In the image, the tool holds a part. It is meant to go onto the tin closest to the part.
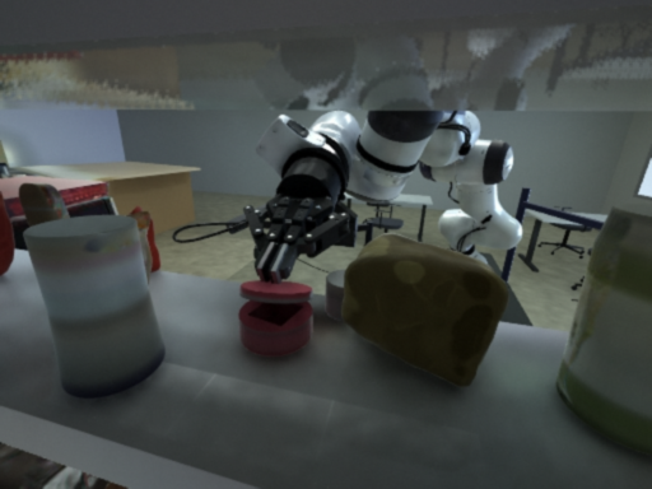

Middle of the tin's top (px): [276, 310]
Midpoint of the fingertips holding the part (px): [268, 276]
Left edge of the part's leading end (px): [239, 293]
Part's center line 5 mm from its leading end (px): [277, 289]
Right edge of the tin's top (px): [312, 308]
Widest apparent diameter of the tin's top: 74 px
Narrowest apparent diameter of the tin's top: 39 px
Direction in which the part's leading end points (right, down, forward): [-0.08, 1.00, 0.02]
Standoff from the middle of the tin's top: 12.1 mm
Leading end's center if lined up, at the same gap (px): [276, 298]
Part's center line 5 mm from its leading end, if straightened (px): [276, 290]
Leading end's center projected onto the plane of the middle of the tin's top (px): [276, 306]

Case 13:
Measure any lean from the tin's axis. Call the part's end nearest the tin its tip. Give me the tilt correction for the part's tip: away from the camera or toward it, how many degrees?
Away from the camera, 17°

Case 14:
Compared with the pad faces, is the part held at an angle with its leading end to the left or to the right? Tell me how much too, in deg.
Unclear from this view: somewhere between 4 degrees left and 31 degrees right. I'd look again from closer, or from another side.

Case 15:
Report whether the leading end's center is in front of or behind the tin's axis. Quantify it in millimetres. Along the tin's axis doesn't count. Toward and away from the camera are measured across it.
6.5 mm behind

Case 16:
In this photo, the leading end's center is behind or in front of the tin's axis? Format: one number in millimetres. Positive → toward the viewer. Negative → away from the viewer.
-6.5

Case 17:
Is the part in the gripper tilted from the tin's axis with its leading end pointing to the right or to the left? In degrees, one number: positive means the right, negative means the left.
-6
